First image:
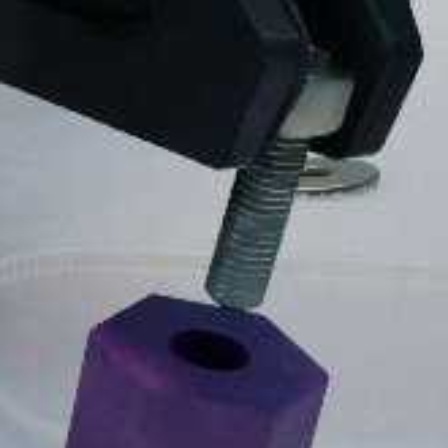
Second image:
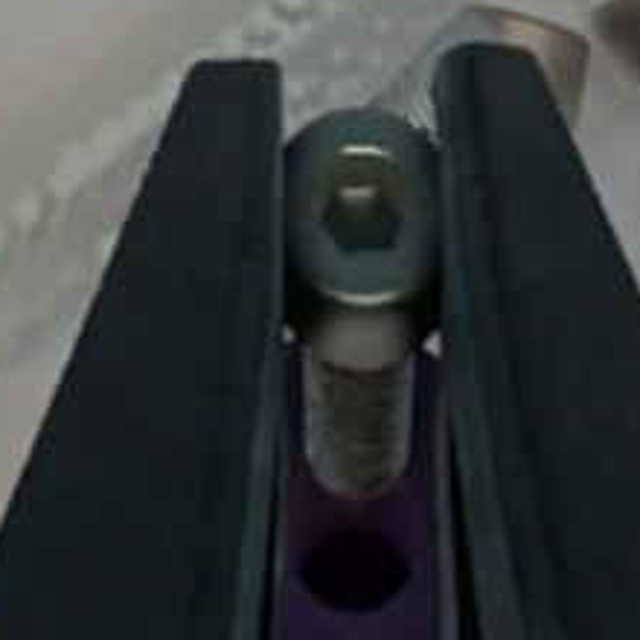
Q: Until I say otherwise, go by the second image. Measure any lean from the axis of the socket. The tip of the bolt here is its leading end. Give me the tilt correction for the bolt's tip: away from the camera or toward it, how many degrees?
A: Away from the camera, 5°
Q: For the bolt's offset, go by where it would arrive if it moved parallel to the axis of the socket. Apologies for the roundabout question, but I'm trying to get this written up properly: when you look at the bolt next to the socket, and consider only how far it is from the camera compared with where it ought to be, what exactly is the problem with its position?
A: It's too far from the camera
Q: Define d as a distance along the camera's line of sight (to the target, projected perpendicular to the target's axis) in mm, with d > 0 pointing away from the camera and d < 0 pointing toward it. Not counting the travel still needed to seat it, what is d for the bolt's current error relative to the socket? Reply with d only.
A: 1.9
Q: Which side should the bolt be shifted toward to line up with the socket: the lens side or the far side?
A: the lens side
